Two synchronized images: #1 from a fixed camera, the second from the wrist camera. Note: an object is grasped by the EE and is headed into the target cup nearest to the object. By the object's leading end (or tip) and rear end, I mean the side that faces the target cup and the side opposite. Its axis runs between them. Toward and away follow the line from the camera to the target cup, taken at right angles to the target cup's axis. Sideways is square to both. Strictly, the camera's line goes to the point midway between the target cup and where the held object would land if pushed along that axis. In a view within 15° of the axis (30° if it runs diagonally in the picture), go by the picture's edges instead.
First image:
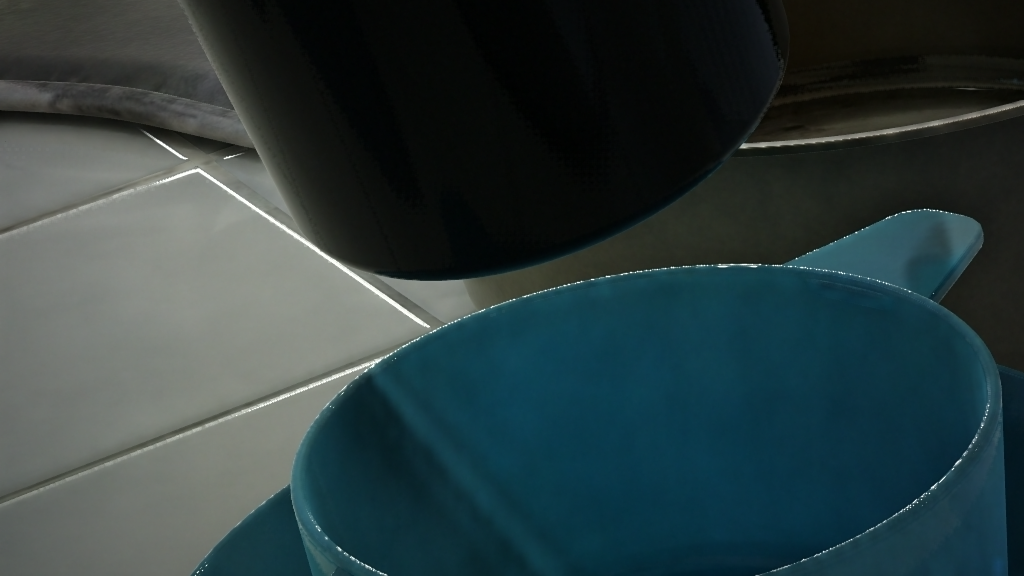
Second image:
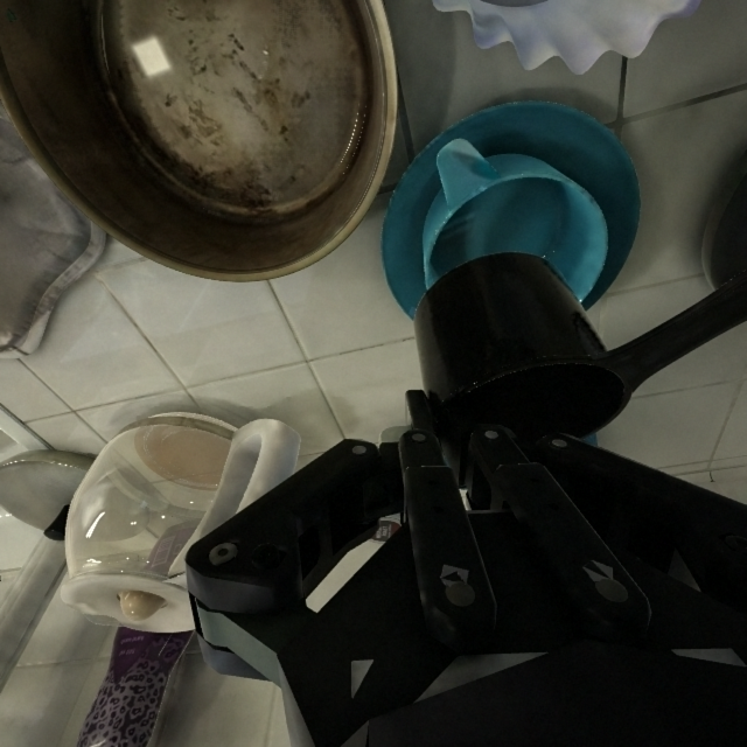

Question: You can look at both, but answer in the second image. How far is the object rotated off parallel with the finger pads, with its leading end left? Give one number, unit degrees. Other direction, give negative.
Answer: 3.4
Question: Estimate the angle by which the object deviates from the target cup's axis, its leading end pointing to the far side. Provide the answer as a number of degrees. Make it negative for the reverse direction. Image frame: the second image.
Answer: -13.9
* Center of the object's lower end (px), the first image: (543, 127)
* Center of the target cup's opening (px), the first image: (643, 422)
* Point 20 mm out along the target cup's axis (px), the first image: (622, 287)
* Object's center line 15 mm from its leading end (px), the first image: (504, 35)
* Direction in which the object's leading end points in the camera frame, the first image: [0.34, 0.77, 0.54]
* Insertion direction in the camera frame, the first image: [0.16, 0.89, 0.43]
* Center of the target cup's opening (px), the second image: (514, 267)
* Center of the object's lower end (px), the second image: (486, 309)
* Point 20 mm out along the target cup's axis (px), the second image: (524, 287)
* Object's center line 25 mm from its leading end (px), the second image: (501, 350)
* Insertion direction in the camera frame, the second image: [0.01, -0.66, 0.75]
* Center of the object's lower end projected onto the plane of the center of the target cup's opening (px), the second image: (473, 273)
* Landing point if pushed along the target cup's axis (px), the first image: (582, 363)
